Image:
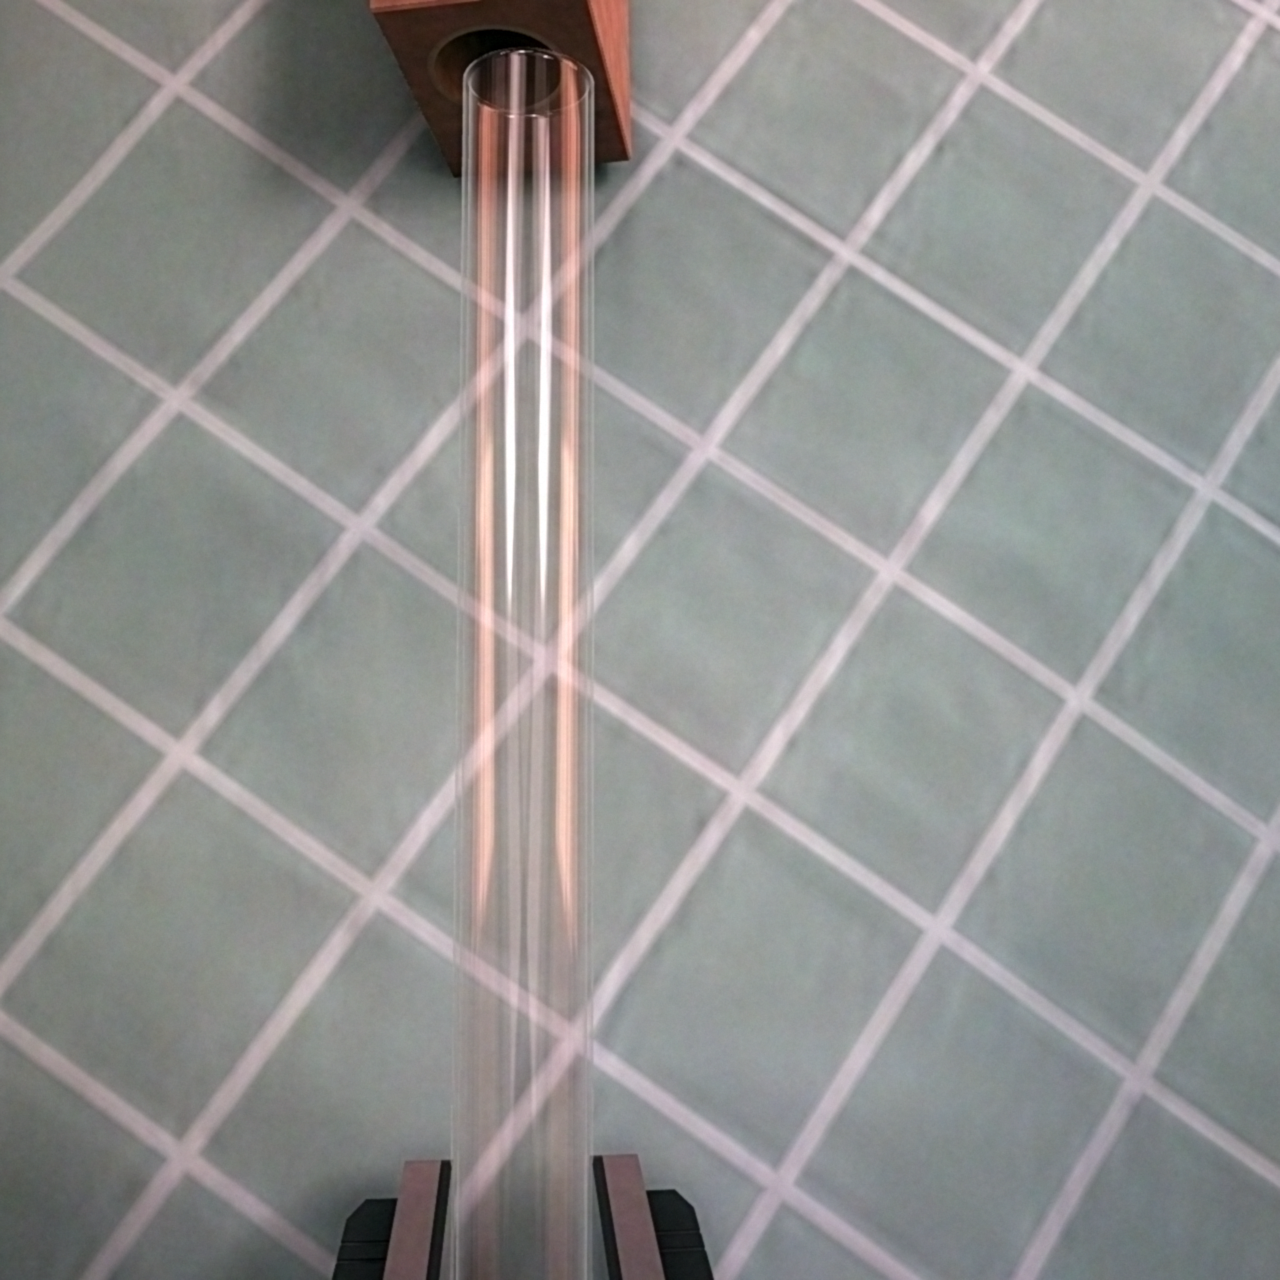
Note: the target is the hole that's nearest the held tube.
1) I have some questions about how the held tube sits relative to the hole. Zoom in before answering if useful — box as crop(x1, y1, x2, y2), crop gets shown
crop(230, 0, 940, 710)
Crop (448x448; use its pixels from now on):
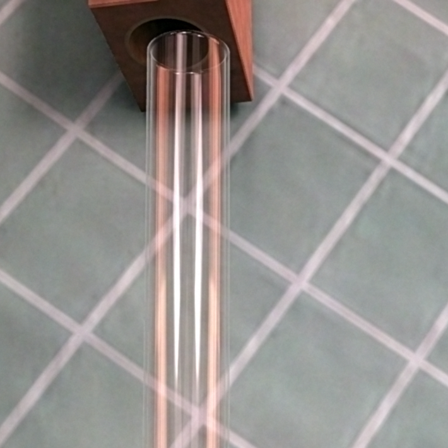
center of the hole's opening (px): (169, 44)
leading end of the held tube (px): (188, 51)
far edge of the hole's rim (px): (169, 69)
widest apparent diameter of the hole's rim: 80 px
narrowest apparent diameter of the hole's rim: 50 px
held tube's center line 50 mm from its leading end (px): (187, 252)
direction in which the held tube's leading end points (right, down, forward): [0.00, -0.99, 0.11]
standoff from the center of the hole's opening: 10.5 mm
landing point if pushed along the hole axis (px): (188, 13)
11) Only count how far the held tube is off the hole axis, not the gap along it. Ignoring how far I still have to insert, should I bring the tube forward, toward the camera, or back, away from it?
I should bring it back.
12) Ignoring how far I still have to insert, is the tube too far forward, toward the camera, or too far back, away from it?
It's too far forward.
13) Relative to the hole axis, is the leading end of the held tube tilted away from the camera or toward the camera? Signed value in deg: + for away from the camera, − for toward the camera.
-7
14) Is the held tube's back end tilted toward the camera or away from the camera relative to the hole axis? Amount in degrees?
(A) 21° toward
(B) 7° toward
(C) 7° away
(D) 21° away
C
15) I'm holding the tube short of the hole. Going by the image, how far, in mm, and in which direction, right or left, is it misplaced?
4.8 mm, right
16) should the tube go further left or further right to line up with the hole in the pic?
further left
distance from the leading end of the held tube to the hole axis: 13.3 mm
